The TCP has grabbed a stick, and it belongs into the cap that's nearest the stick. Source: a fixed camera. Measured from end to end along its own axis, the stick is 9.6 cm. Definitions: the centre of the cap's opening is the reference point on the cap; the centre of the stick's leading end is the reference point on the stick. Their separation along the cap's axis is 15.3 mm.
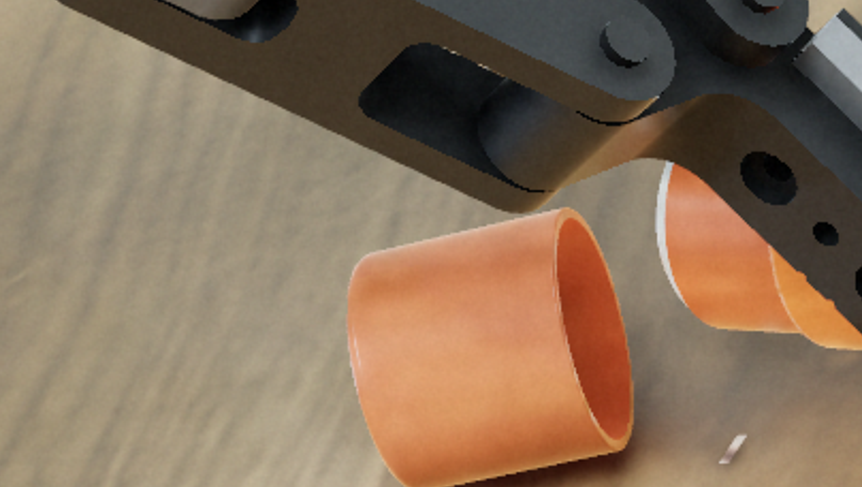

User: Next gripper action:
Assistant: Swing the stick's tail end 13° toward the top of the picture and 23° away from the viewer, pivoting on its leading end. Shift the stick 9.4 mm toward the bottom of the picture and 1.6 mm toward the viewer. Then slide it straight in.
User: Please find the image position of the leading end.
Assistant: (711, 214)
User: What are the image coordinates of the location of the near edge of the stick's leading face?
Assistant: (650, 217)
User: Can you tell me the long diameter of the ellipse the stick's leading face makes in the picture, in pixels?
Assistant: 208
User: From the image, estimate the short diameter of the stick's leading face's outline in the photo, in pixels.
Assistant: 118
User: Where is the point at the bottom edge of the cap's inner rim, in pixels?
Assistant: (619, 440)
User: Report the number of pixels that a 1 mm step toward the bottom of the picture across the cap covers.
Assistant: 9.1
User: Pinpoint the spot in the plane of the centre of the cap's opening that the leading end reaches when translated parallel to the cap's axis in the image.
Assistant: (579, 244)
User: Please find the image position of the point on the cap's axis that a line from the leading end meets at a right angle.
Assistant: (726, 299)
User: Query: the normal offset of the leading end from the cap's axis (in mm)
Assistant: 9.5
